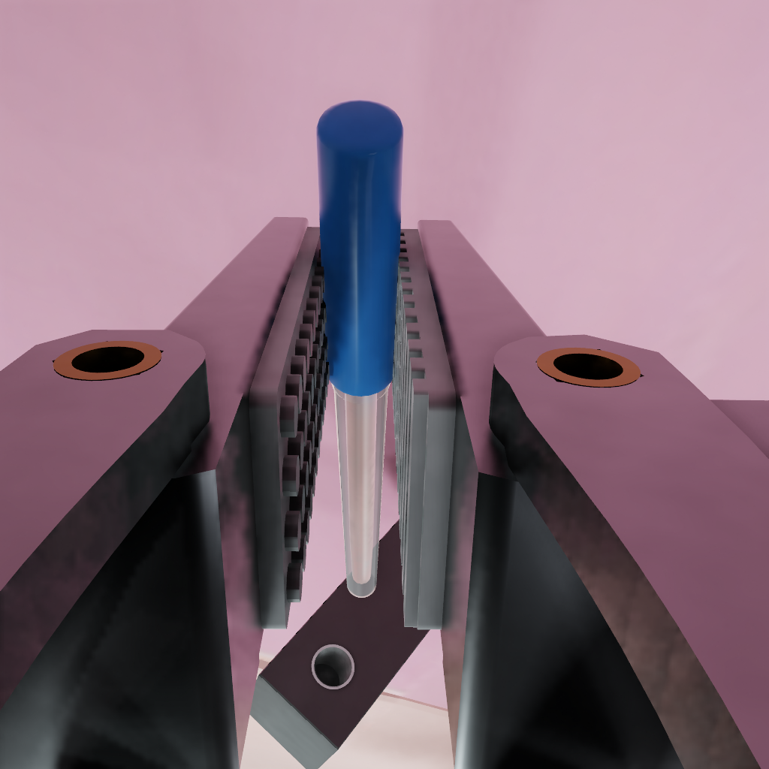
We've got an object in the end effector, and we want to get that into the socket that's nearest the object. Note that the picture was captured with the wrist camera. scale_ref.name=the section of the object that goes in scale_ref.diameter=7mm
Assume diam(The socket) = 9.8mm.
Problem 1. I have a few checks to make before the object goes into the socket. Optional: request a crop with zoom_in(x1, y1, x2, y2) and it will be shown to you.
zoom_in(260, 540, 460, 740)
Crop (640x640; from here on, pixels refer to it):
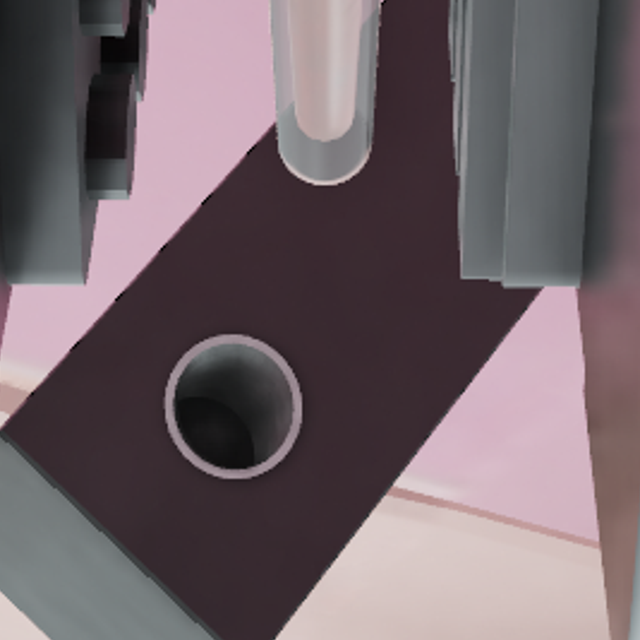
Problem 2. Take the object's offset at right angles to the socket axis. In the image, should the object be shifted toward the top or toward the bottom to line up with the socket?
Toward the bottom
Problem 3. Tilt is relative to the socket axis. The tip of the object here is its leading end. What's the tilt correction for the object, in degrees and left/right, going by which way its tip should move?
13° left
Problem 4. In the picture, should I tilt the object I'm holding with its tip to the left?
Yes
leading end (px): (325, 144)
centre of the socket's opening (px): (233, 405)
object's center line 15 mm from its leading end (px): (324, 61)
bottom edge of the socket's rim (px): (231, 469)
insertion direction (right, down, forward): [-0.25, 0.56, 0.79]
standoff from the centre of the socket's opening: 32.1 mm
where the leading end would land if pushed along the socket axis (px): (237, 284)
